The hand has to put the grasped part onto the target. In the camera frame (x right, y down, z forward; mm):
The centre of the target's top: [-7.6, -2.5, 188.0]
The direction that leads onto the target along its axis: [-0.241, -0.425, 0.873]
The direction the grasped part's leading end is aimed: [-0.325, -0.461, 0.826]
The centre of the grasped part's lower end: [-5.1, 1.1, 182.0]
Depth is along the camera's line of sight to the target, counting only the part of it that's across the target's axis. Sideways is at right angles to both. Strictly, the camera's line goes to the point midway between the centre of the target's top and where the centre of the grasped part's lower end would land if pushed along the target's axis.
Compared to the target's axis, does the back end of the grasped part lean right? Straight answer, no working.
yes

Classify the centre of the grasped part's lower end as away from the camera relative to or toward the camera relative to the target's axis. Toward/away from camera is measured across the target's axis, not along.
away

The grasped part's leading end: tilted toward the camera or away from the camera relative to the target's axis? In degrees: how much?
5 degrees toward
